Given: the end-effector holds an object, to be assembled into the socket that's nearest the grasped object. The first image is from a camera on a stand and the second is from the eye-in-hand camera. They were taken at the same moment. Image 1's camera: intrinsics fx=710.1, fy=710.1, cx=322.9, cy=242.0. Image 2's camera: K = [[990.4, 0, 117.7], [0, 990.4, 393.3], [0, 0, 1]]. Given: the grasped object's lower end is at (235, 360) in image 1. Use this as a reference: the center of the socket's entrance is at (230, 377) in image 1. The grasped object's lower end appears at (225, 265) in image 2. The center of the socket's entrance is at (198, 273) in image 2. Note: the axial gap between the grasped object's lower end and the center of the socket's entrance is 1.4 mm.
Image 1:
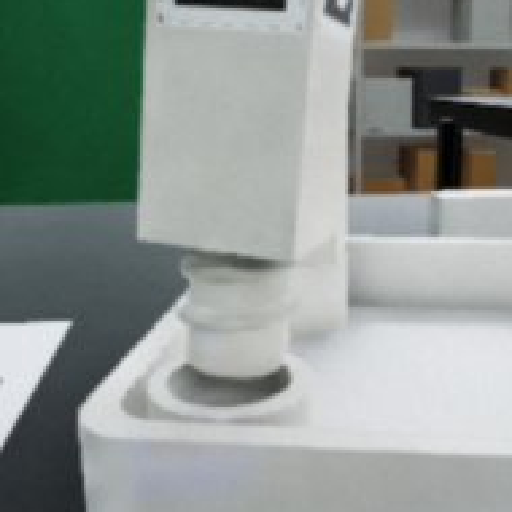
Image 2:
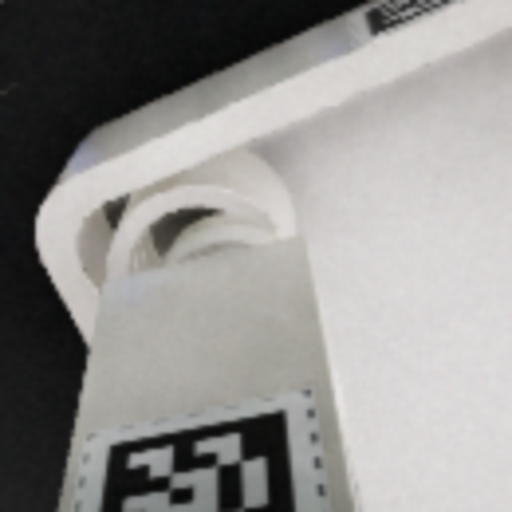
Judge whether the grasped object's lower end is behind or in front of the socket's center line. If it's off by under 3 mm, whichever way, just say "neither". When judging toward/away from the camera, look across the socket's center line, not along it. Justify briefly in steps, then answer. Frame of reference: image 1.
Image 1: leading end at (235, 360), socket at (230, 377)
Image 2: leading end at (225, 265), socket at (198, 273)
Let g be the gap along the axis, d the offset away from image 1's camera, and s the offset to the right in image 1
s ≈ 1.2 mm
In image 1 it looks 3.4 mm out along the axis: 0.91 g + 0.41 d = 3.4
In image 2 it looks -2.2 mm out along the axis: 0.41 g - 0.68 d + 0.6 s = -2.2
Solving: g = 1.4 mm, d = 5.1 mm
Final answer: behind
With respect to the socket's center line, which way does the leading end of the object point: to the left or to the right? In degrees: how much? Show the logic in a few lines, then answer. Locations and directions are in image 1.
Leading end at (235, 360)
50 mm back along its center line: (252, 112)
If it were straight, that would be at (227, 111)
The difference has a component of 25.3 px to the right
At about 5.34 px/mm, that's 25.3 / 5.34 = 4.7 mm
Its back end leans asin(4.7 / 50) = 5° that way, so its leading end points to the left
Final answer: left, 5°
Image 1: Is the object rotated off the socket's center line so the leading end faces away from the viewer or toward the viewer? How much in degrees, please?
toward, 1°
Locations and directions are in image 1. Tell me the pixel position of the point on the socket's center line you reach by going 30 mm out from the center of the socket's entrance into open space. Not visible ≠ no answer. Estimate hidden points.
(224, 229)
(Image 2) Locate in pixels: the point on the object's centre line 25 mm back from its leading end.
(226, 341)
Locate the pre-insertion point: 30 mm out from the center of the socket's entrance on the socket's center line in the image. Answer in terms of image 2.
(181, 354)
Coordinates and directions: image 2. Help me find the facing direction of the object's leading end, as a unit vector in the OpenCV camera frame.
[0.08, -0.56, 0.82]
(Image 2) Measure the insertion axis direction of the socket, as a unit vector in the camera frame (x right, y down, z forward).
[0.16, -0.51, 0.85]
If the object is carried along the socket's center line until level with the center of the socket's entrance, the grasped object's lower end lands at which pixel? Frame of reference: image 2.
(225, 262)
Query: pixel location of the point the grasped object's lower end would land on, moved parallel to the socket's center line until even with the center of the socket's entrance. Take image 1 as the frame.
(235, 367)
